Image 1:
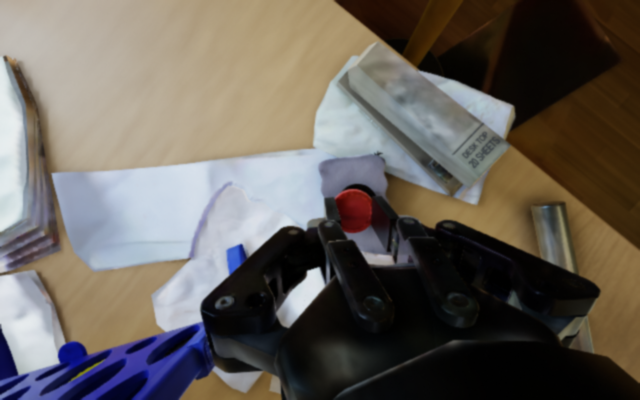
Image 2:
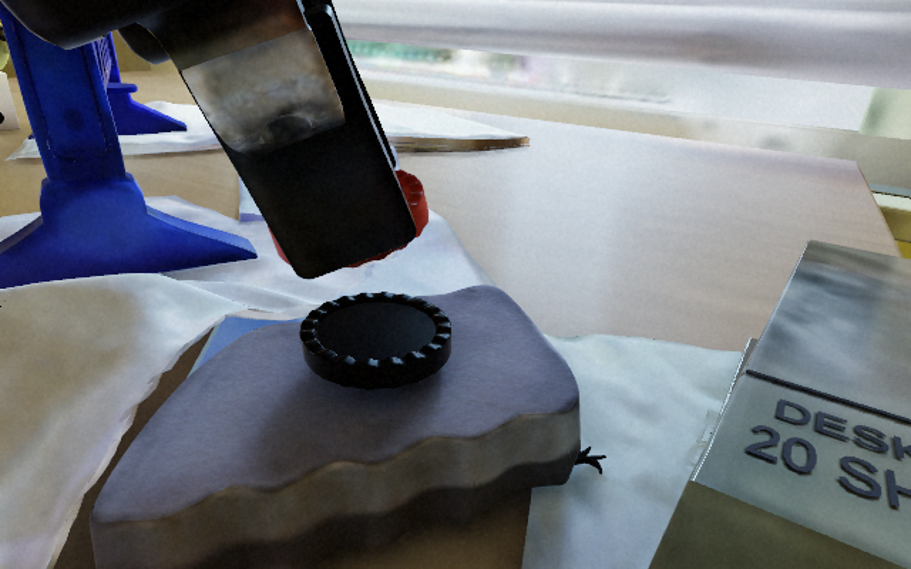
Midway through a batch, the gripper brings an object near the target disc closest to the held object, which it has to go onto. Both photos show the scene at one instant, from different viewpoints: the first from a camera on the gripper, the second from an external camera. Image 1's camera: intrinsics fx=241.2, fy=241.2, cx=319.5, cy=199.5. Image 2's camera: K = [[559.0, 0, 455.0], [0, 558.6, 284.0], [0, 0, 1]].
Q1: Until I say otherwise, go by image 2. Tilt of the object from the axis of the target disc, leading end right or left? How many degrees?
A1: 12° right

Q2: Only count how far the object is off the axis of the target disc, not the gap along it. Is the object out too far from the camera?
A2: Yes

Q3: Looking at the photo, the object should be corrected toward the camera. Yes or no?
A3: Yes

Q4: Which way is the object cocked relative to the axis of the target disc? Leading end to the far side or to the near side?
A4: Far side

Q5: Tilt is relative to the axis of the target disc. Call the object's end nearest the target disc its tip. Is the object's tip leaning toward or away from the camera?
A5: It's leaning away from the camera.
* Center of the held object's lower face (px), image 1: x=352, y=209
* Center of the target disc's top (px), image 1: x=357, y=203
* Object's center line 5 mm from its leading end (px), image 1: x=354, y=211
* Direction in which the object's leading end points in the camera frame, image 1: [-0.06, -0.24, 0.97]
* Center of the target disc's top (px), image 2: x=376, y=323
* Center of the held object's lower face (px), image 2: x=353, y=228
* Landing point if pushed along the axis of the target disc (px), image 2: x=356, y=311
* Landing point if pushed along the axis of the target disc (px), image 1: x=350, y=208

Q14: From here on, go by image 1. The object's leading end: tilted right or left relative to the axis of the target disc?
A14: Left

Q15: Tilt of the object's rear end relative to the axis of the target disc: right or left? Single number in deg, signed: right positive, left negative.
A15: 7
